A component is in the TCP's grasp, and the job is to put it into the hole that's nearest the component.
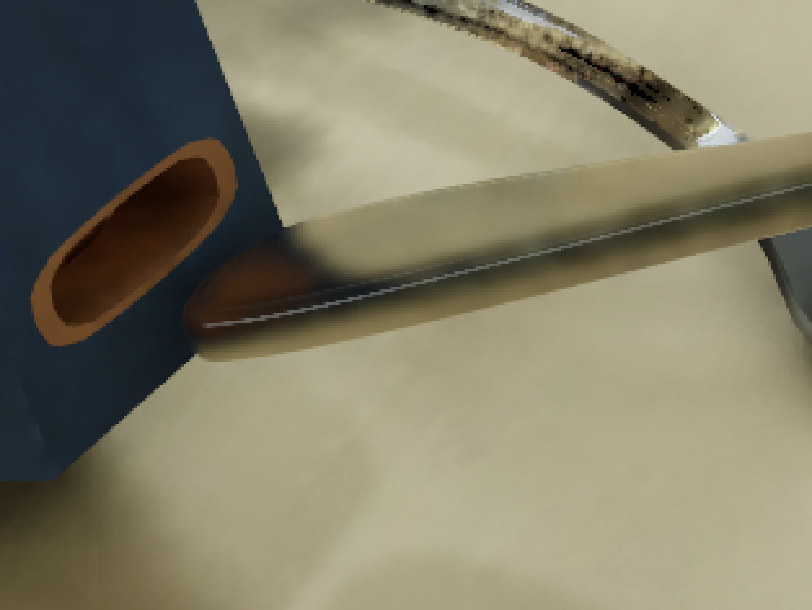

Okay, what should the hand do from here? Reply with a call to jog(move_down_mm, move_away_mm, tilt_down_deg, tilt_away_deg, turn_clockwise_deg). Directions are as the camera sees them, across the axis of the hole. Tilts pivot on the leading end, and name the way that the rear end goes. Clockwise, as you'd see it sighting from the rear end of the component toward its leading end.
jog(-5.9, -6.0, 8, -3, 0)
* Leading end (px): (207, 302)
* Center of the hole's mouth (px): (136, 240)
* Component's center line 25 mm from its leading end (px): (426, 256)
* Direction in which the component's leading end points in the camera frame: [-0.73, 0.20, 0.66]
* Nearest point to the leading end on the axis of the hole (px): (160, 239)
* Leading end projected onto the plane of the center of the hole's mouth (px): (183, 303)
